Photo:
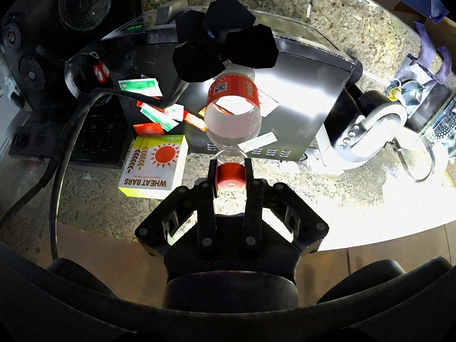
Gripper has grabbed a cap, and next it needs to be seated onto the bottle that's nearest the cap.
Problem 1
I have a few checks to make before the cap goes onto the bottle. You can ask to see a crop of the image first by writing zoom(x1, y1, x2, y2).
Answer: zoom(180, 120, 280, 220)
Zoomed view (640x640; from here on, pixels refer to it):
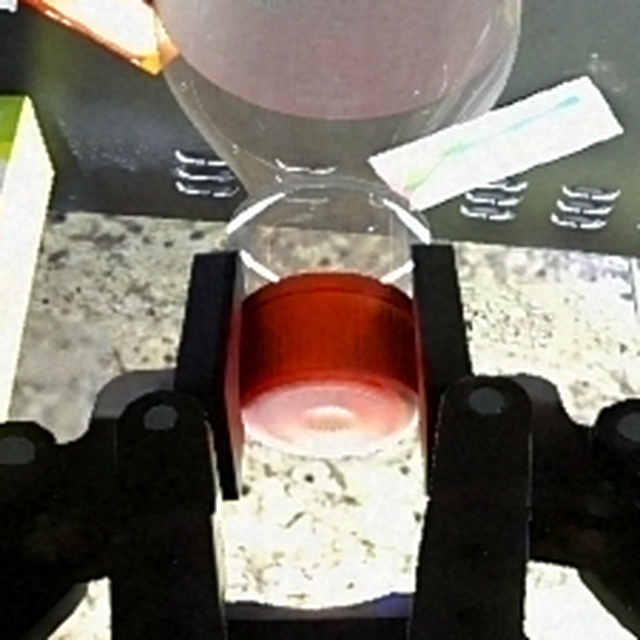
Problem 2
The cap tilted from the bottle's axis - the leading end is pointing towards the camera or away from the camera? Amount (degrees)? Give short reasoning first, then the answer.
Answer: If it were straight, the cap would be seen about 58° from end-on
It's seen about 58° from end-on
Its back end leans 58 - 58 = 0°
Answer: 0°
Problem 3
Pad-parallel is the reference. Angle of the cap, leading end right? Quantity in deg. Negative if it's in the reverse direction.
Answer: 1
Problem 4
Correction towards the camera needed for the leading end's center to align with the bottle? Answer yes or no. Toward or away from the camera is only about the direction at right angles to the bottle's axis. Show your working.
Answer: Leading end at [328, 323], bottle at [328, 247]
Gap along the axis ≈ 12.7 mm
Pushed straight on, it lands at [330, 258]
Its miss has a component of 10.8 px away from the camera
Scale that way ≈ 3.58 px/mm
Offset = 10.8 / 3.58 = 3.0 mm
Answer: yes
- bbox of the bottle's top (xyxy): [227, 183, 430, 303]
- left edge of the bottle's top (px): [226, 244]
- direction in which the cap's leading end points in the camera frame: [0.01, -0.85, 0.52]
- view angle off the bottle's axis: 54°
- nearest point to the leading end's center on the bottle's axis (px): [327, 313]
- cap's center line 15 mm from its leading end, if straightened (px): [326, 407]
